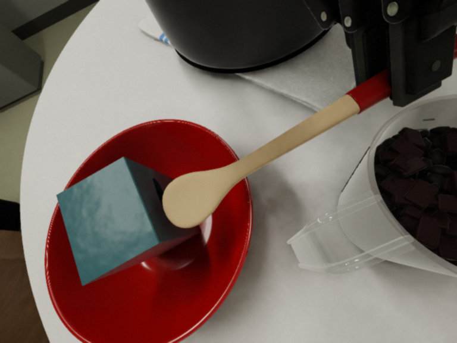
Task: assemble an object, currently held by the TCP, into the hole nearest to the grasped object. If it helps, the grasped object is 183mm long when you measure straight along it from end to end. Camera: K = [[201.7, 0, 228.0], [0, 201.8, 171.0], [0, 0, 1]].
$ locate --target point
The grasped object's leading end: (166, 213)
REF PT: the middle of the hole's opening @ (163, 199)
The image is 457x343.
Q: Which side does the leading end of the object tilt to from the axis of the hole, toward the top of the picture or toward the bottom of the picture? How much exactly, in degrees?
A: 1° down
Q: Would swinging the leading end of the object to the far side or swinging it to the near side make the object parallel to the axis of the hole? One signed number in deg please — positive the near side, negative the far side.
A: 0
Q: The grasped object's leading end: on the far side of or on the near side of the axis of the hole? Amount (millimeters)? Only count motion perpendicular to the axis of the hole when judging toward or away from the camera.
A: 23.3 mm to the near side
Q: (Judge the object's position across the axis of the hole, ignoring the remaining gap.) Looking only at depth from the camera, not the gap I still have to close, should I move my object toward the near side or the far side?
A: Toward the far side.
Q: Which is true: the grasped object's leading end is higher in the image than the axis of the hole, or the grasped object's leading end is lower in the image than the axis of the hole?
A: lower
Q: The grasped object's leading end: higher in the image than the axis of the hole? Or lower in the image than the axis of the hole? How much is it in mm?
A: 8.0 mm lower
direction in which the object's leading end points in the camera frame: [-0.86, 0.51, 0.03]
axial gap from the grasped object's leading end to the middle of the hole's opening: 6.4 mm
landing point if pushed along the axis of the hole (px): (156, 218)
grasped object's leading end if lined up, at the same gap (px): (171, 195)
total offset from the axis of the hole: 24.7 mm
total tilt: 1°
